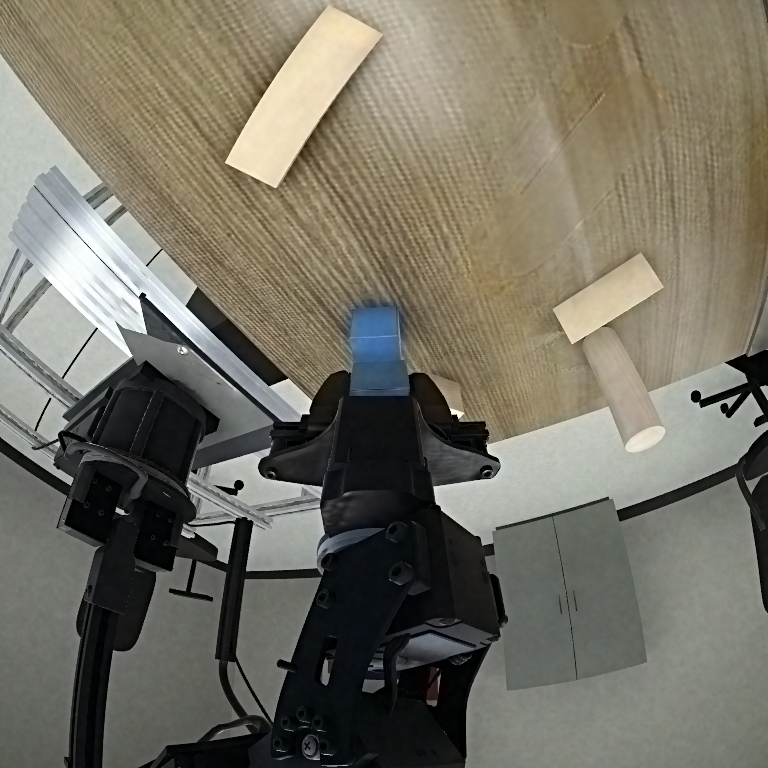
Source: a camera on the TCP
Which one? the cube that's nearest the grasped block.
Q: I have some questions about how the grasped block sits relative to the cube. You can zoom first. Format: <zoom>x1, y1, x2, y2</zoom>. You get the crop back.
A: <zoom>320, 320, 430, 430</zoom>
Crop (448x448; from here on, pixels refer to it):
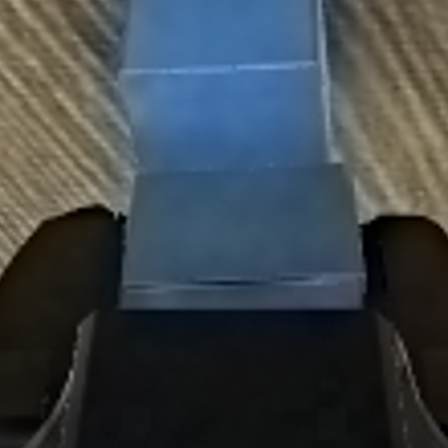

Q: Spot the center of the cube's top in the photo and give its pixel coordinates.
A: [229, 143]

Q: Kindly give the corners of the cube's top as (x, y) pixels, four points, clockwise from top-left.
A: [116, 74], [322, 60], [334, 208], [146, 219]

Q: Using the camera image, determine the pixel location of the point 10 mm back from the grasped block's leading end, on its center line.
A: [246, 296]

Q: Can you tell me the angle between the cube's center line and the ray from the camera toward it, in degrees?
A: 44°

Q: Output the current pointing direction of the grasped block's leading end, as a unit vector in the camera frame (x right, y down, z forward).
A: [-0.01, -0.51, 0.86]

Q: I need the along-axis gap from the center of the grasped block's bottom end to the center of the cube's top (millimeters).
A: 22 mm

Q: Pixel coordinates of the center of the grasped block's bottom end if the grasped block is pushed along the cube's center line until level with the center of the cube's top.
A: [247, 146]

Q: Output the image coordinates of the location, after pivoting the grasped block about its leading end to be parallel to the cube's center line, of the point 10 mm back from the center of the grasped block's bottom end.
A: [245, 313]

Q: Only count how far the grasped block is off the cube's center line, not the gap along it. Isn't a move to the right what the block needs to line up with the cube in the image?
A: No

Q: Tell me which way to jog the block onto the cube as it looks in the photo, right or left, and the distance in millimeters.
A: Left, 3 millimeters

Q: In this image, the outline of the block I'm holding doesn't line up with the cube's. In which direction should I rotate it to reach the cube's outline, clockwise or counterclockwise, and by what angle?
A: Counterclockwise, 3°.

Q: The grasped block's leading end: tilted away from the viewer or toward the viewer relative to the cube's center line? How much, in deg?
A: away, 18°

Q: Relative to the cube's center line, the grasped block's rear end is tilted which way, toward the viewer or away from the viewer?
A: toward

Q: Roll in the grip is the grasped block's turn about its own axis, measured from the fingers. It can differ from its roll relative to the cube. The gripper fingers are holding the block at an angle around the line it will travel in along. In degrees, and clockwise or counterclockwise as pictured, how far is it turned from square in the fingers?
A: 3 degrees, counterclockwise
